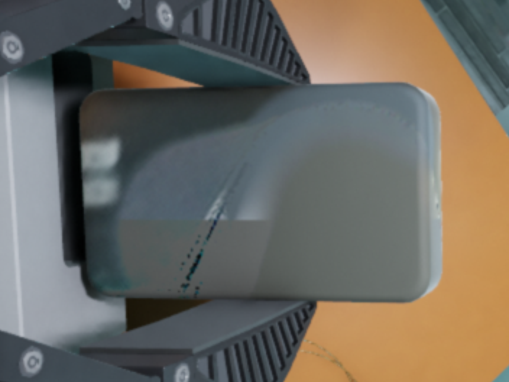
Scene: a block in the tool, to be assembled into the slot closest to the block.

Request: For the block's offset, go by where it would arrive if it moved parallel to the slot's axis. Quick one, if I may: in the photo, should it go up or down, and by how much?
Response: Up, 11.5 mm
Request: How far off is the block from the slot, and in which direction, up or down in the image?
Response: 11.5 mm down
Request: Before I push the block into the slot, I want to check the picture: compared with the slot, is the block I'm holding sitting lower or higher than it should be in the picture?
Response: lower
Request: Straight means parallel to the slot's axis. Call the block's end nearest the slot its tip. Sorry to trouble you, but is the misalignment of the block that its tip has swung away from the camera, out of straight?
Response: Yes
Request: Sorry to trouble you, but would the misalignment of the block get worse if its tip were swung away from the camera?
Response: Yes
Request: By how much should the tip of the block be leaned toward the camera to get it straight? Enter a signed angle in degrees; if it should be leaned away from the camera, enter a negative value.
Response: 16°
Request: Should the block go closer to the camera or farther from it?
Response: Closer
